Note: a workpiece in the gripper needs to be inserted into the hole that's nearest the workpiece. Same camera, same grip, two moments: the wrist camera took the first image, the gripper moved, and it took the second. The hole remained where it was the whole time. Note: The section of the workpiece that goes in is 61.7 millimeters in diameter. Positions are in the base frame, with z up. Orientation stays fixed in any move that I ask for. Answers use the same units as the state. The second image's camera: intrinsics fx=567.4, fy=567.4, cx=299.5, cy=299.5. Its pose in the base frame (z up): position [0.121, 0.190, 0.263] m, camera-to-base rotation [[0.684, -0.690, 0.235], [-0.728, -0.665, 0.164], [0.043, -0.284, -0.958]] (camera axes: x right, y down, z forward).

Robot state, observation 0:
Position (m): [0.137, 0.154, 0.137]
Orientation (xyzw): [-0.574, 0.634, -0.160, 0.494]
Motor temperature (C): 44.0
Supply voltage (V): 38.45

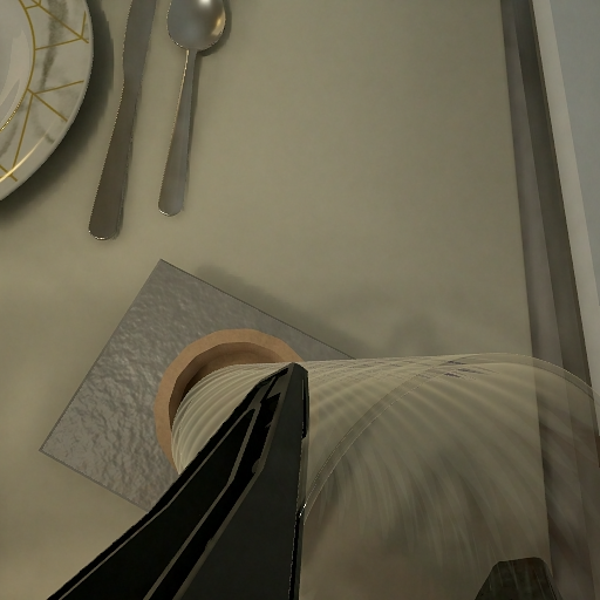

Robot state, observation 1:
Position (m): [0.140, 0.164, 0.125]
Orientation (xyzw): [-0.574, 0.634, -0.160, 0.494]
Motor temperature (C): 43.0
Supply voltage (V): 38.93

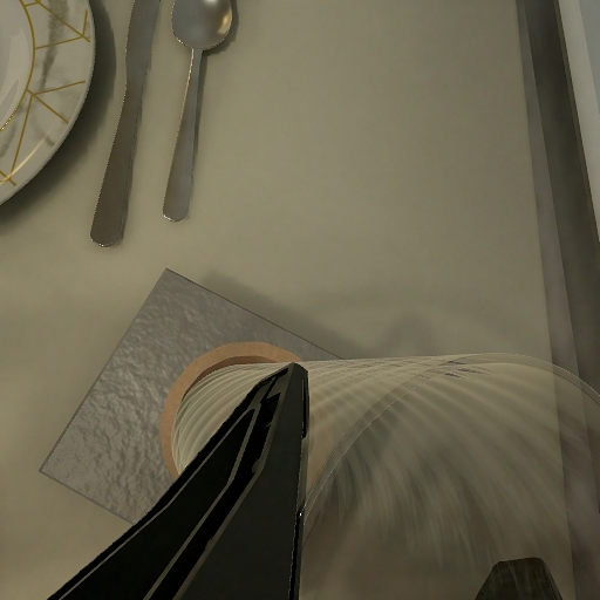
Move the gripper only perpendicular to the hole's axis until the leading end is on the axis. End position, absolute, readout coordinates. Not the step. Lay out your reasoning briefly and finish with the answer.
Now at [0.140, 0.164, 0.125]
Move by [0.004, 0.001, 0.000]
x: 0.140 + 0.004 = 0.144
y: 0.164 + 0.001 = 0.165
z: 0.125 + 0.000 = 0.125
Answer: [0.144, 0.165, 0.125]
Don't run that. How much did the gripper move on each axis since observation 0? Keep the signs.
[0.003, 0.010, -0.012]
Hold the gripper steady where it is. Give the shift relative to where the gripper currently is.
[0.000, 0.000, 0.000]
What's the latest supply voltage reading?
38.93 V
